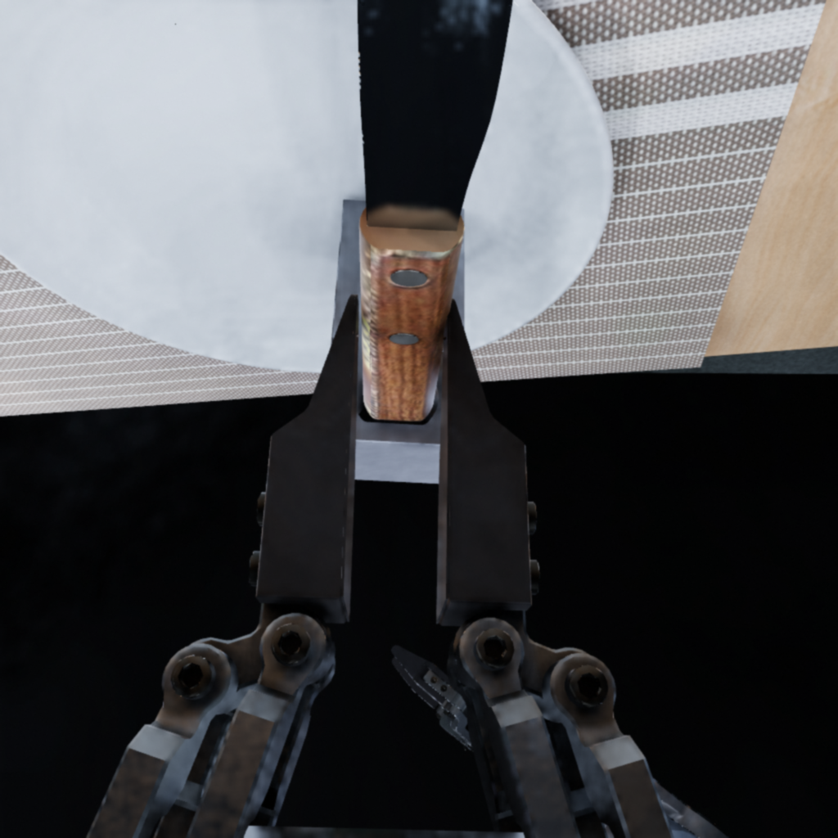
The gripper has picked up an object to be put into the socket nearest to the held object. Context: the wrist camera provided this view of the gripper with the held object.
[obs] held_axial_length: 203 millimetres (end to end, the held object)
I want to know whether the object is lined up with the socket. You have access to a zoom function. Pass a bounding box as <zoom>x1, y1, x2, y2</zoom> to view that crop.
<zoom>270, 230, 540, 500</zoom>
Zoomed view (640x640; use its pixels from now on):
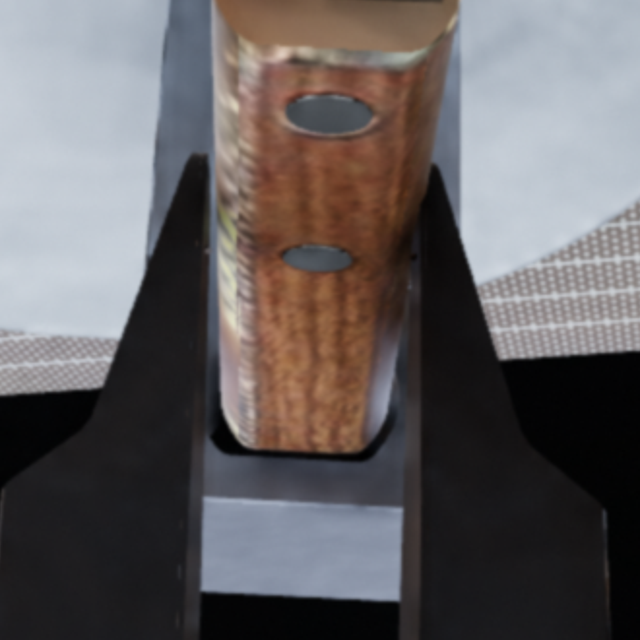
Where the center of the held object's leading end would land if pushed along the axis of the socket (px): (303, 412)
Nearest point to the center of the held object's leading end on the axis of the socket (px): (298, 385)
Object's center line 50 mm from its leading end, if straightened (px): (335, 178)
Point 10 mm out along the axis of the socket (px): (302, 355)
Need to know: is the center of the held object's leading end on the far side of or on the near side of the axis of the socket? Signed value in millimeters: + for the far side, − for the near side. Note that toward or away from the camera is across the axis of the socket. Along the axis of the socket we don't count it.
-2.6
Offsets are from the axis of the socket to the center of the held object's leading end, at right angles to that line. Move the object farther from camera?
Yes
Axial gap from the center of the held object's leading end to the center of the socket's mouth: 2.1 mm
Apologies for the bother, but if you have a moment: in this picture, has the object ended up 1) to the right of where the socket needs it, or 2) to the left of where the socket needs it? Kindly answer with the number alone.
1
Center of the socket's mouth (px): (297, 392)
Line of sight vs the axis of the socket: 25.2°
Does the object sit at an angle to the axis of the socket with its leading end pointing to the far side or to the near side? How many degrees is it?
Far side, 9.2°
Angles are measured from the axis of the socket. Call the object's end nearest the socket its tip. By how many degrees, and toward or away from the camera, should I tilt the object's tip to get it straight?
9.2 degrees, toward the camera.
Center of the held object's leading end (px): (304, 405)
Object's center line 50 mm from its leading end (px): (316, 255)
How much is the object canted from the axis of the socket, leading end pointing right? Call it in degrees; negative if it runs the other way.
0.9
